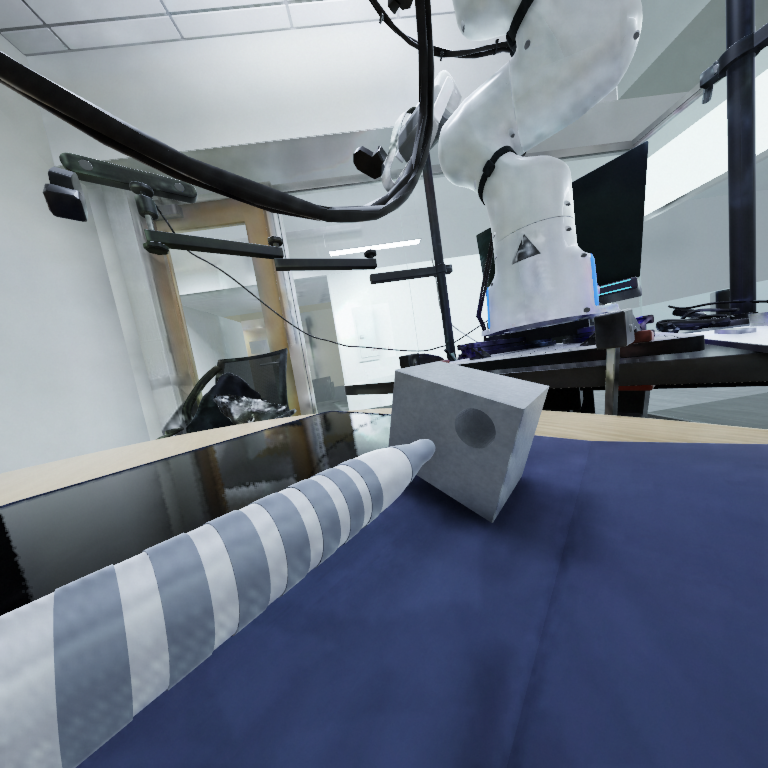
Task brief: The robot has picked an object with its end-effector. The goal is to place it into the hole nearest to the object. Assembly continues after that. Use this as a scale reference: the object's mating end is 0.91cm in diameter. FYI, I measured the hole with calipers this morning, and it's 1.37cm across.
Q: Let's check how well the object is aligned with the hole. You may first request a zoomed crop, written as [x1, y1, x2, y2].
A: [320, 280, 540, 500]
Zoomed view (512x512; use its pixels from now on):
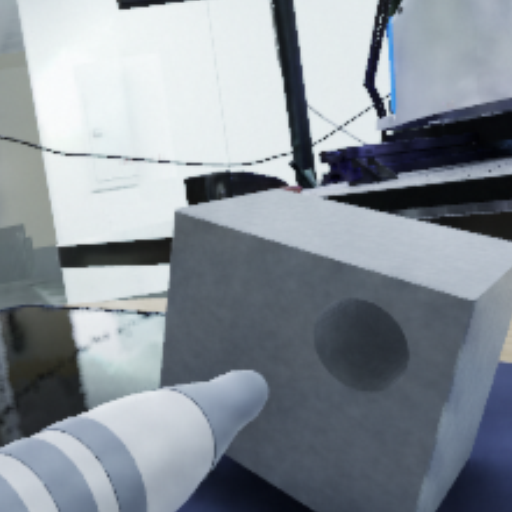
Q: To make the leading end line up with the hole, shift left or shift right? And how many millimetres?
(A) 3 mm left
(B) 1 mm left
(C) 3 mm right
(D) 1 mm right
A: B
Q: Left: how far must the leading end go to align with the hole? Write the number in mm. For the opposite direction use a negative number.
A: +1
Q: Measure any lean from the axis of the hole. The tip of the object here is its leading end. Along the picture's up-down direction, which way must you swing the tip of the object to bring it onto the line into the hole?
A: Upward
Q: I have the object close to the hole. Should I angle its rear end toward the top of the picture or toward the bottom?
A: Bottom
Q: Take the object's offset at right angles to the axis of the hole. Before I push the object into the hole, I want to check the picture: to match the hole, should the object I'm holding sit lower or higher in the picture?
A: lower
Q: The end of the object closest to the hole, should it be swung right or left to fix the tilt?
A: It should be swung right.
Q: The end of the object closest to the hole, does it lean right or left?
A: It leans left.
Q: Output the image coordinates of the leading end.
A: (253,387)
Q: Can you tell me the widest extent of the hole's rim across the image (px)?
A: 104
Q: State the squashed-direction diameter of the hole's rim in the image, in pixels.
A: 83
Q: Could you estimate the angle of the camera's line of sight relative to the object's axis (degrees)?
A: 30.7
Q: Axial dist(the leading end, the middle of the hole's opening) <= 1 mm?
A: no
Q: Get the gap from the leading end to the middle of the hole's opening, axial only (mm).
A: 29
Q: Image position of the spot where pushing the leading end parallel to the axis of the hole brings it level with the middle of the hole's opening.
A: (371,310)
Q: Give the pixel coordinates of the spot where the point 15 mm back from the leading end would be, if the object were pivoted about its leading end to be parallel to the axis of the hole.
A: (150,453)
